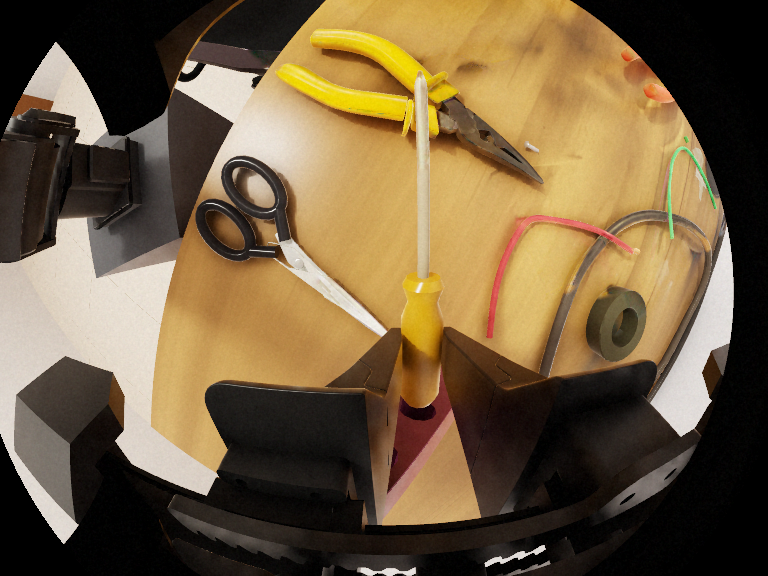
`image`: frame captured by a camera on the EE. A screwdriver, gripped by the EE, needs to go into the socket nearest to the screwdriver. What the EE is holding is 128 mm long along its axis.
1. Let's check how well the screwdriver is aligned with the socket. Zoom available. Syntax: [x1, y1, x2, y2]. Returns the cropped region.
[330, 250, 590, 510]
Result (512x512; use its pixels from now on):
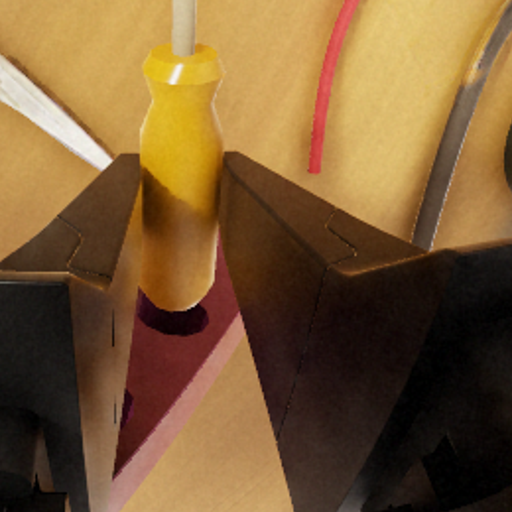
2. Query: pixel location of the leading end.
(174, 296)
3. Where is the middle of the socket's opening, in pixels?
(171, 312)
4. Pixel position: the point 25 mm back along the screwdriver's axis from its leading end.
(178, 208)
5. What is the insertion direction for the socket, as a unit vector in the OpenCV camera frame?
[-0.17, 0.96, 0.20]
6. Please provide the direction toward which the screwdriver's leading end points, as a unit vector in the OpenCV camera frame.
[0.03, 0.93, 0.37]
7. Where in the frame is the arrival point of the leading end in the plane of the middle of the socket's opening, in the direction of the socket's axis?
(164, 330)
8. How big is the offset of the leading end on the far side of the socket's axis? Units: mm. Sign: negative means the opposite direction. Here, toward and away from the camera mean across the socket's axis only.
-8.4
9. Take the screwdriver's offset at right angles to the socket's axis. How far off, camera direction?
8.4 mm too close to the camera.
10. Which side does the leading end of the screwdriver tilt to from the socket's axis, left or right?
Right
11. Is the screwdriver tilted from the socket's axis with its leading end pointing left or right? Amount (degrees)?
9° right
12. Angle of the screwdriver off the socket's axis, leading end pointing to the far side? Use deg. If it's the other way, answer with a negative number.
13
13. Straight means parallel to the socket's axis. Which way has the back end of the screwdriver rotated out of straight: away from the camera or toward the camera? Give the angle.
Toward the camera, 13°
